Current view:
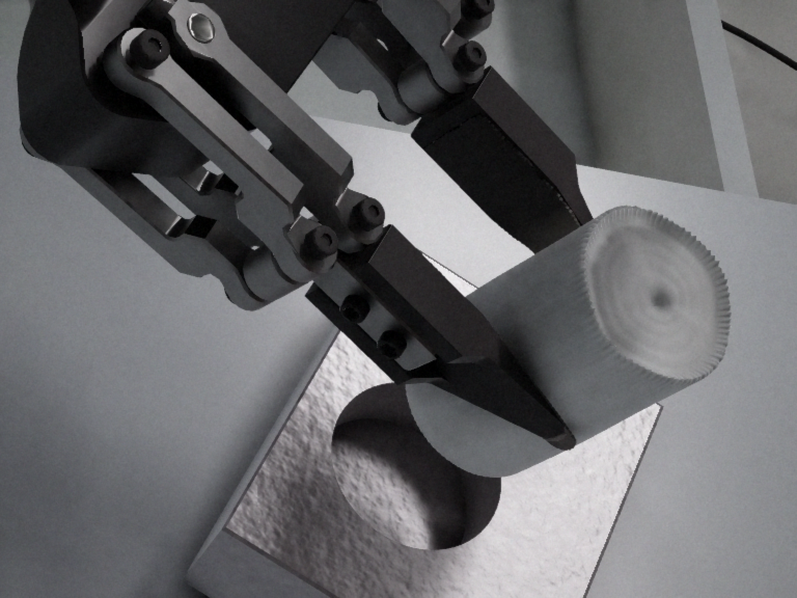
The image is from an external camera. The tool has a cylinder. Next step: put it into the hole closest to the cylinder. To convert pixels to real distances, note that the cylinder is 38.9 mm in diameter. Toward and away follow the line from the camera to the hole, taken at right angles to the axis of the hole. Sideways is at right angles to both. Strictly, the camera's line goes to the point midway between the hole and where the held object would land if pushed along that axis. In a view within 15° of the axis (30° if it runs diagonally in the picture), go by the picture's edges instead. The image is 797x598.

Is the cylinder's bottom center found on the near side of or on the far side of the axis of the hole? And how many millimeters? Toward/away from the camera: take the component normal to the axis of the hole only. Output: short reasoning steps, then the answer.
Bottom at (473, 396), hole at (417, 464)
Gap along the axis ≈ 18.7 mm
Pushed straight in, it lands at (439, 432)
Its miss has a component of 38.2 px to the far side
Scale that way ≈ 3.66 px/mm
Offset = 38.2 / 3.66 = 10.4 mm
Answer: Far side, 10.4 mm
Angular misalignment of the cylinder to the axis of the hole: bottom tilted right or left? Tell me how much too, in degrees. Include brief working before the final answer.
Bottom at (473, 396)
50 mm back along its center line: (618, 314)
If it were straight, that would be at (577, 284)
The difference has a component of 50.1 px right
At about 5.12 px/mm, that's 50.1 / 5.12 = 9.8 mm
Its top leans asin(9.8 / 50) = 11° that way, so its bottom points left
Answer: Left, 11 deg
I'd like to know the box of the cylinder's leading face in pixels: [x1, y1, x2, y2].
[401, 316, 542, 479]
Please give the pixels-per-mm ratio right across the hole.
4.5
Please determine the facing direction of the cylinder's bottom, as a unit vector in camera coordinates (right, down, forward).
[-0.54, 0.36, 0.76]
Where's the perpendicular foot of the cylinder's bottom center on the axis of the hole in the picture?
(451, 428)
